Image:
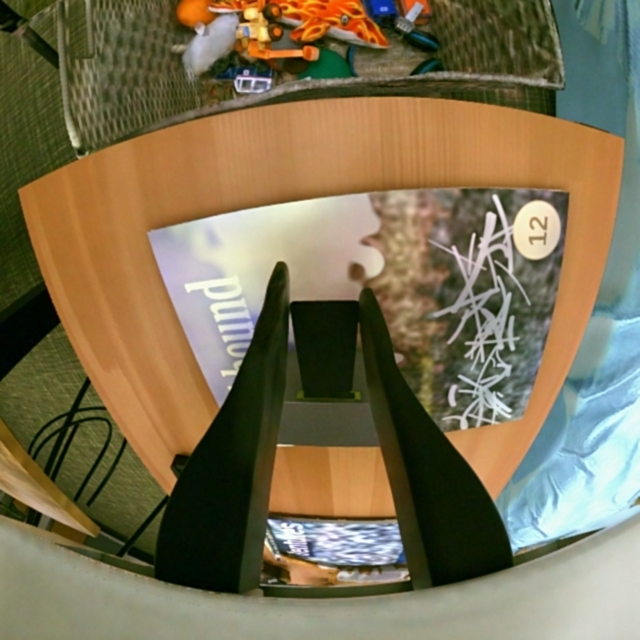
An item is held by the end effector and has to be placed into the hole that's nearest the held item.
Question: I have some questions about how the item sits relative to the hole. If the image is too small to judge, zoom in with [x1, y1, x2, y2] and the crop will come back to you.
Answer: [210, 210, 450, 450]
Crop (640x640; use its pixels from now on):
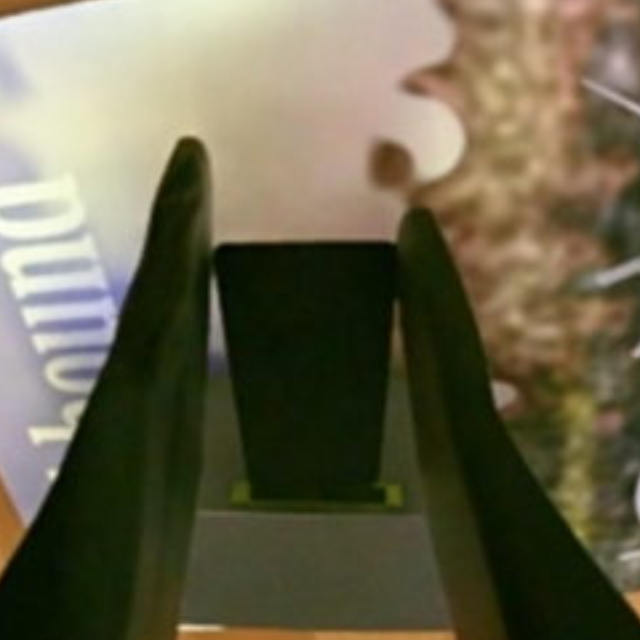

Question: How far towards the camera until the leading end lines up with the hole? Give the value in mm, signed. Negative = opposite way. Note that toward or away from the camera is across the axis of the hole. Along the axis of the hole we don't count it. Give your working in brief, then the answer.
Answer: Leading end at (314, 481), hole at (316, 494)
Gap along the axis ≈ 7.3 mm
Pushed straight in, it lands at (314, 507)
Its miss has a component of 13.1 px towards the camera
Scale that way ≈ 3.41 px/mm
Offset = 13.1 / 3.41 = 3.8 mm
So: -3.8

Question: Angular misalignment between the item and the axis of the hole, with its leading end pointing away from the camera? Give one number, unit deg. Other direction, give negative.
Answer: 18

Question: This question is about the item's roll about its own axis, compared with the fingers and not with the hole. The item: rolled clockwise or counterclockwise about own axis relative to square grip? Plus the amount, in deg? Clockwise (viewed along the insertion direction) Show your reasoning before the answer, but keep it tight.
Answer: Across its leading end, its midline runs from (250, 482) to (378, 480)
Square in the fingers, that would run from (250, 482) to (378, 480)
So it's rolled about 0°
So: 0°

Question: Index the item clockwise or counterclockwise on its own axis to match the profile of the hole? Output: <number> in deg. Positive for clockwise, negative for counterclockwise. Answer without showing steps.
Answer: 2

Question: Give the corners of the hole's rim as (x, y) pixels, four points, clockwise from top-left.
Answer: (248, 484), (386, 486), (386, 503), (246, 500)

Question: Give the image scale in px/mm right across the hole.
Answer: 4.8

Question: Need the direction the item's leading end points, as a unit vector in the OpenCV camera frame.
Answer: [0.04, 0.65, 0.76]
